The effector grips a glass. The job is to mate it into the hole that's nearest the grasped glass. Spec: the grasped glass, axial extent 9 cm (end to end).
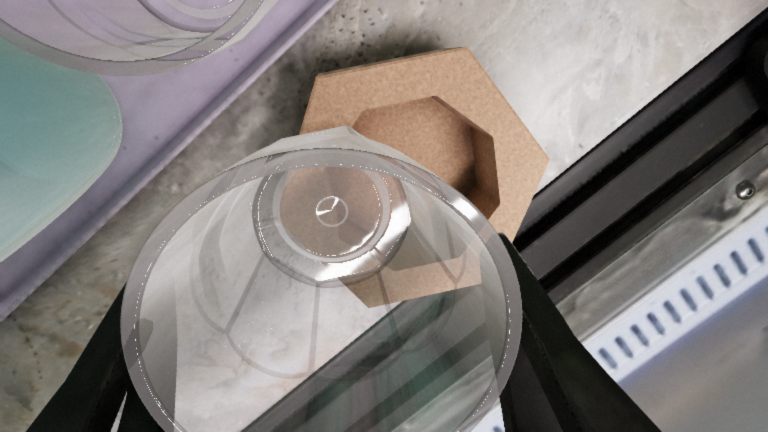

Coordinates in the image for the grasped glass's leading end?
(331, 208)
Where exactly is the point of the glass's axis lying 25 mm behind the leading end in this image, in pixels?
(332, 231)
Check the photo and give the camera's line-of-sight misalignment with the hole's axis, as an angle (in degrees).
18 degrees
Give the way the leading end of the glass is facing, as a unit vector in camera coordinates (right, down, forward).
[-0.11, -0.33, 0.94]
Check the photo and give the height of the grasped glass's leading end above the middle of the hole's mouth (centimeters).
0.27 cm
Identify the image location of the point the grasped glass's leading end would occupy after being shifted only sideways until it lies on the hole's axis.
(415, 190)
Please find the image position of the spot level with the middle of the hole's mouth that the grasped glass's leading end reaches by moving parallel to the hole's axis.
(331, 206)
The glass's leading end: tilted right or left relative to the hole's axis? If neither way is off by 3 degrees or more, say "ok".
ok
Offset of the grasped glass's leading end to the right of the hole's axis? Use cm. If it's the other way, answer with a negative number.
-3.36
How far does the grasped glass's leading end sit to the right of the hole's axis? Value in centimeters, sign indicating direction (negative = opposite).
-3.36
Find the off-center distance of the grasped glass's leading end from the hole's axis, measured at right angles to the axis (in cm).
3.37 cm
